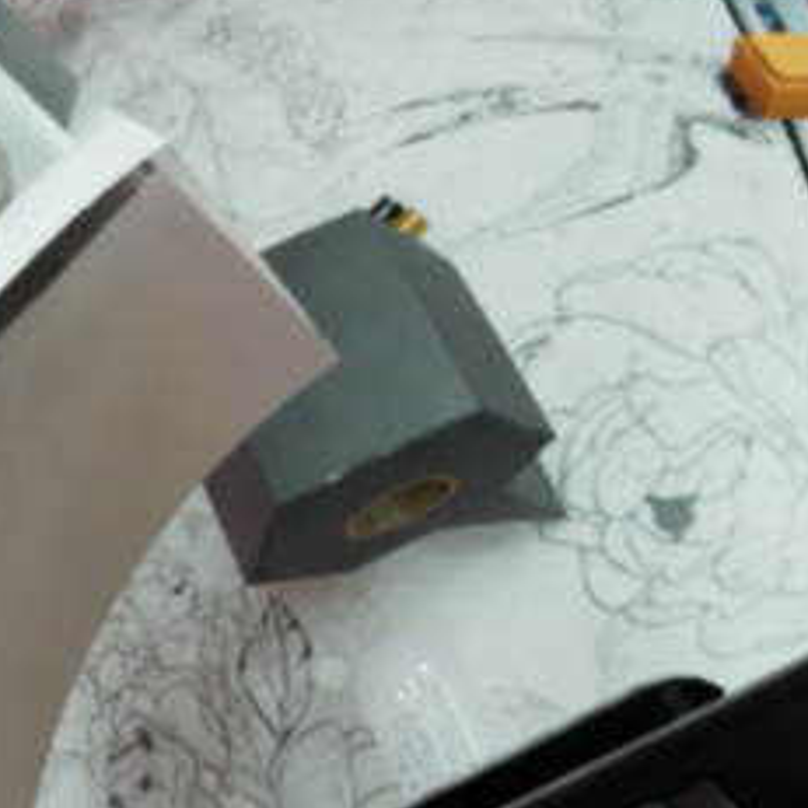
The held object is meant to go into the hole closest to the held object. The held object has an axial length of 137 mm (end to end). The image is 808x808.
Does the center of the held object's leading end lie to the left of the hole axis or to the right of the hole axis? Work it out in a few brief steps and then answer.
Leading end at (389, 641), hole at (400, 507)
Gap along the axis ≈ 21.5 mm
Pushed straight in, it lands at (335, 527)
Its miss has a component of 67.1 px left
Scale that way ≈ 5.88 px/mm
Offset = 67.1 / 5.88 = 11.4 mm
Answer: left
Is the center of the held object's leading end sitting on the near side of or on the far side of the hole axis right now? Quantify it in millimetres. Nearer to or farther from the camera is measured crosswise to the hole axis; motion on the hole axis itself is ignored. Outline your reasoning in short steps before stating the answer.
Leading end at (389, 641), hole at (400, 507)
Gap along the axis ≈ 21.5 mm
Pushed straight in, it lands at (335, 527)
Its miss has a component of 11.2 px to the near side
Scale that way ≈ 1.74 px/mm
Offset = 11.2 / 1.74 = 6.4 mm
Answer: 6.4 mm to the near side
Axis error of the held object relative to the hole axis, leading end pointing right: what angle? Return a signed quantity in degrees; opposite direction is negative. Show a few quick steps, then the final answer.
Leading end at (389, 641)
20 mm back along its center line: (445, 751)
If it were straight, that would be at (443, 751)
The difference has a component of 2.6 px right
At about 6.21 px/mm, that's 2.6 / 6.21 = 0.4 mm
Its tail end leans asin(0.4 / 20) = 1° that way, so its leading end points left
Answer: -1
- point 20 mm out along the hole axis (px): (449, 607)
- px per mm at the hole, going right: 5.7
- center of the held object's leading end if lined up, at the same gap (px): (453, 615)
